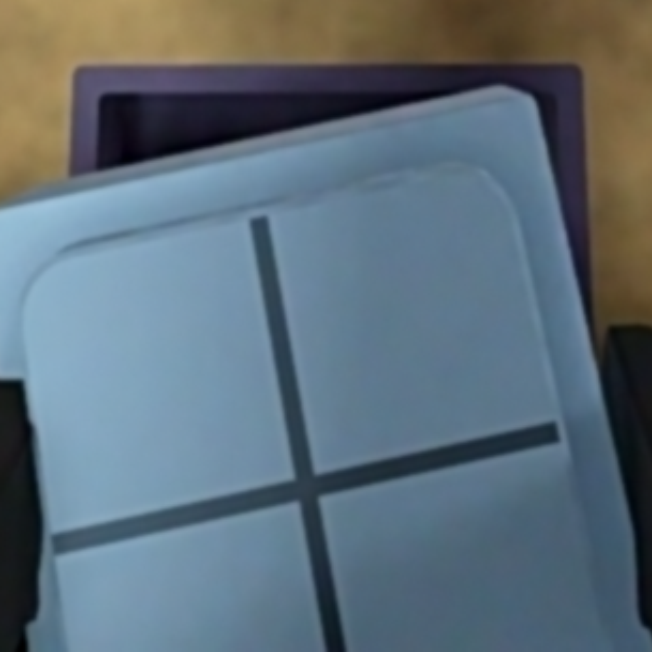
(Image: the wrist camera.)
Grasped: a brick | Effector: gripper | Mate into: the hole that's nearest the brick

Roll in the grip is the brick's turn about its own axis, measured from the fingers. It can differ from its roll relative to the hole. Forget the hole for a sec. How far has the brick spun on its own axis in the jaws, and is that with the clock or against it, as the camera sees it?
12 degrees against the clock
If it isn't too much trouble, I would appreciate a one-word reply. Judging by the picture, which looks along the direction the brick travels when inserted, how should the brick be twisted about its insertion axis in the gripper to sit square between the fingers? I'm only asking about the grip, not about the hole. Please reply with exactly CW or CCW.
CW
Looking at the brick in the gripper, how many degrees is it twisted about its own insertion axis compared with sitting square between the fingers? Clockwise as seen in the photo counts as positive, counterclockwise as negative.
-12°
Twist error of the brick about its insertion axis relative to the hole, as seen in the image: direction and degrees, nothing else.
counterclockwise 11°
